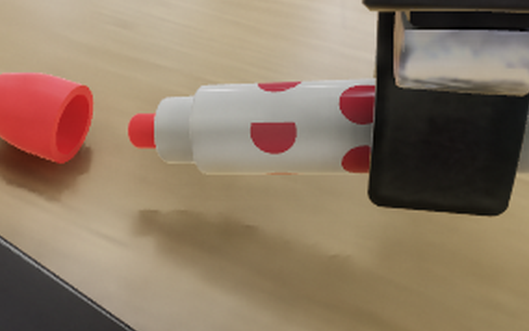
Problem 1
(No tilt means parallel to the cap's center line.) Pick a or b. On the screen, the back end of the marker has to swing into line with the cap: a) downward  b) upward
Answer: a
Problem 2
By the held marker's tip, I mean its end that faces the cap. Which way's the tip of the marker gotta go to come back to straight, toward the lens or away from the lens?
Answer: Toward
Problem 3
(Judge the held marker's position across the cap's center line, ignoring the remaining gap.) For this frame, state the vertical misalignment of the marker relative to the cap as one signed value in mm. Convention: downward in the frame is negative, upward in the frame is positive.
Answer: +2.4 mm
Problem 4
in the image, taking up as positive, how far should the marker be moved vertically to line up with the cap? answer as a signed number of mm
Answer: -2.4 mm
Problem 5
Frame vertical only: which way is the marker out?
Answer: Toward the top
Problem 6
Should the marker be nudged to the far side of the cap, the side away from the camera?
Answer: Yes
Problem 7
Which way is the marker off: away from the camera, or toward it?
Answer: toward
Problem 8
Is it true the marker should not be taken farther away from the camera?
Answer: No
